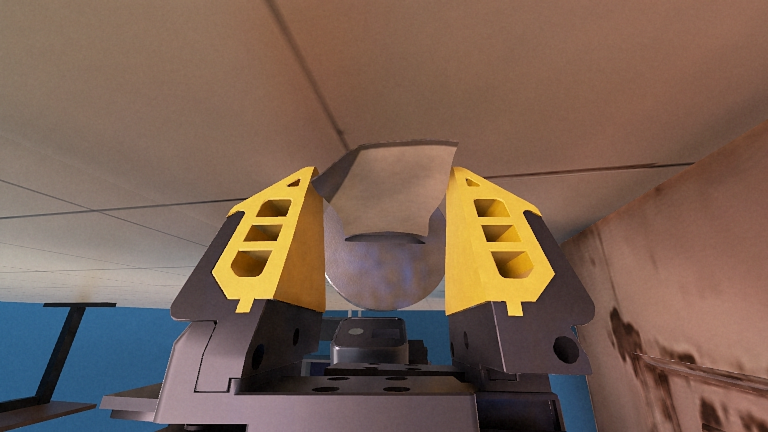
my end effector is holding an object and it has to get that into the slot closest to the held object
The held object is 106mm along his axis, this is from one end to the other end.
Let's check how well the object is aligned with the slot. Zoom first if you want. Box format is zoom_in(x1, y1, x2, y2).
zoom_in(300, 100, 460, 260)
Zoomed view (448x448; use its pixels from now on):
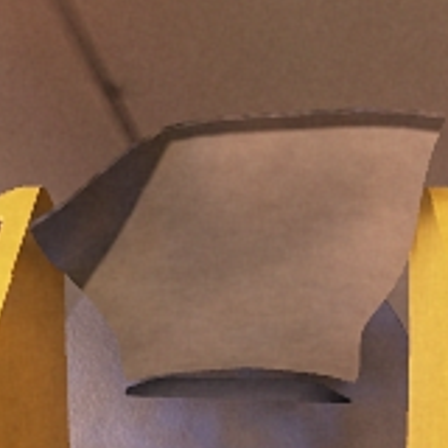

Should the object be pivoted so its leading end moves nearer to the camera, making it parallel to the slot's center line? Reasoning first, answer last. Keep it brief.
If it were straight, the object would be seen about 18° from end-on
It's seen about 17° from end-on
Its back end leans 18 - 17 = 1° nearer to the camera, so its leading end points further from the camera
So: yes
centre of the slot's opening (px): (239, 388)
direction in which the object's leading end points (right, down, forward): [0.00, 0.35, 0.94]
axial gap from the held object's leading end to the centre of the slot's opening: 4.7 mm
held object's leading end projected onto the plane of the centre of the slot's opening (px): (238, 379)
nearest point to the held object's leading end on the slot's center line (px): (241, 383)
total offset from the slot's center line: 2.3 mm
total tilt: 5°
